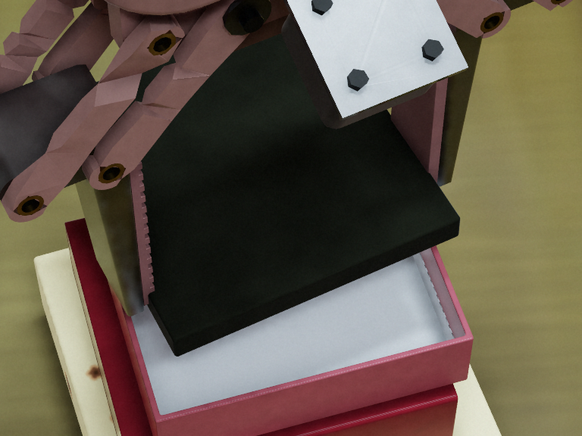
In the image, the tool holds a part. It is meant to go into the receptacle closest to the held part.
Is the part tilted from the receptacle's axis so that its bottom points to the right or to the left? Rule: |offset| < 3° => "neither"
neither
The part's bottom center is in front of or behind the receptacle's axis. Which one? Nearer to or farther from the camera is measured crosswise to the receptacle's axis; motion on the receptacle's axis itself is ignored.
Behind
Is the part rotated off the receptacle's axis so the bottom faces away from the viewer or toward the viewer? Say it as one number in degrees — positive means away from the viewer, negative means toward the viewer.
-1
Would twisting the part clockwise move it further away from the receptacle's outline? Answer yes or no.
No
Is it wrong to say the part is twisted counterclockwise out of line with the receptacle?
No
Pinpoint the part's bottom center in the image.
[248, 177]
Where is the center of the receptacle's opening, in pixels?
[268, 241]
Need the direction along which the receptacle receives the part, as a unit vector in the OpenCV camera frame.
[0.00, 0.56, 0.83]
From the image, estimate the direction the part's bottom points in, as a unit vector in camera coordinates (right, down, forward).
[0.02, 0.57, 0.82]
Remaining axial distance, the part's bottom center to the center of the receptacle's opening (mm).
15 mm
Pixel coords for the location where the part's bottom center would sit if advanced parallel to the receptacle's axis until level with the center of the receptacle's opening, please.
[249, 210]
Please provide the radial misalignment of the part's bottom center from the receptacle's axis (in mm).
11 mm
